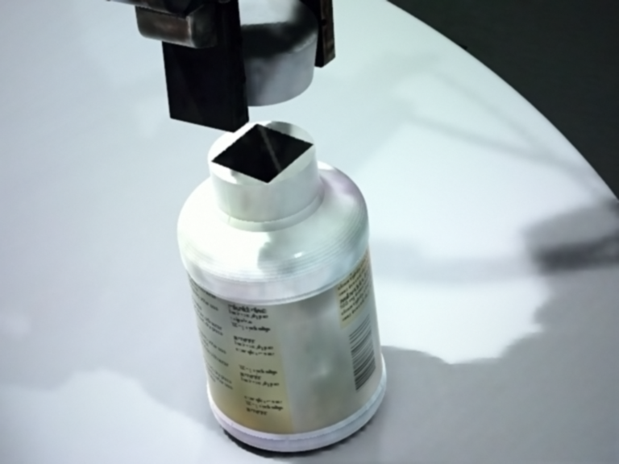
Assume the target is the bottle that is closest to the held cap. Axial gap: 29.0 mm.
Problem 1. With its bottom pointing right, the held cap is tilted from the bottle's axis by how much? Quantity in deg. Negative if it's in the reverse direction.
-12
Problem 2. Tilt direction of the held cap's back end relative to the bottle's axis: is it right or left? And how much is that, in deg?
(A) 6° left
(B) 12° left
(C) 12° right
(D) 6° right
C
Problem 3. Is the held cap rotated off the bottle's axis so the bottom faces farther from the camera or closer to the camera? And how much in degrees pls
1° closer
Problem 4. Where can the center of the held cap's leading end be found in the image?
[242, 67]
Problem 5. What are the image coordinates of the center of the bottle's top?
[261, 152]
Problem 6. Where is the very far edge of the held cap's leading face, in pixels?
[236, 31]
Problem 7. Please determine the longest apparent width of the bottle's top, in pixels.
108
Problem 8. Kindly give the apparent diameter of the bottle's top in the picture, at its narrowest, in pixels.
63
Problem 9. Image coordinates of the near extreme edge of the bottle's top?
[266, 184]
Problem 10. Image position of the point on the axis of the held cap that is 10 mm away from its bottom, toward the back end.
[245, 36]
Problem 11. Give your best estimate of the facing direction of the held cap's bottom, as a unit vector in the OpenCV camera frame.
[-0.09, 0.80, 0.59]
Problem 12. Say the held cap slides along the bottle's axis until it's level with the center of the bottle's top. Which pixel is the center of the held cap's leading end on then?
[255, 153]
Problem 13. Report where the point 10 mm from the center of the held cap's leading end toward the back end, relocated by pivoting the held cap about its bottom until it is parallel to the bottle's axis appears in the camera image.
[237, 37]
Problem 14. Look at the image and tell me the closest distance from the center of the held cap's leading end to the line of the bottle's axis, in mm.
1.7
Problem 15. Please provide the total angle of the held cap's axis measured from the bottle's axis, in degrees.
12
